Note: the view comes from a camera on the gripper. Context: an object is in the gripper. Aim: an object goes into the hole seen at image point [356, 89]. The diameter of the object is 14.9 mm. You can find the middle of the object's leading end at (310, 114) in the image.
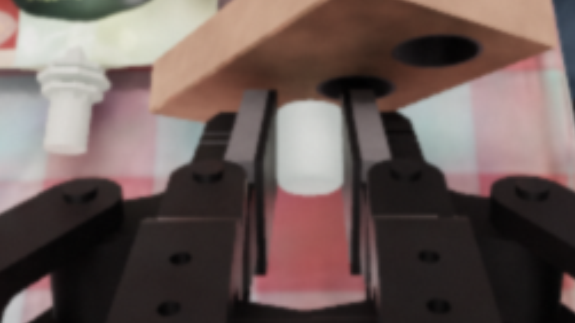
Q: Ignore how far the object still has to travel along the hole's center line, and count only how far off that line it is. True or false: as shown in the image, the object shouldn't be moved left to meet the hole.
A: True

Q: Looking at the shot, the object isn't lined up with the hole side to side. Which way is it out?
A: Left

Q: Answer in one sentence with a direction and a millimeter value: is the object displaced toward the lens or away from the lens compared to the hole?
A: It is displaced 2 mm toward the lens.

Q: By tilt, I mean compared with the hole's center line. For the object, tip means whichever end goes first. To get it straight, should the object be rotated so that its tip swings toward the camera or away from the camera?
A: Toward the camera

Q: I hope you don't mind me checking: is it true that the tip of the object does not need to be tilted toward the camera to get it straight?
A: No
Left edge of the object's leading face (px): (275, 114)
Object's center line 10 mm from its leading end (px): (310, 158)
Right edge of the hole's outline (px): (392, 88)
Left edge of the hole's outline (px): (320, 89)
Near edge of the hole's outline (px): (357, 76)
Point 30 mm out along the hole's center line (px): (358, 227)
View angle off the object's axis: 66°
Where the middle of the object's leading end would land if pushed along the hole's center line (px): (310, 85)
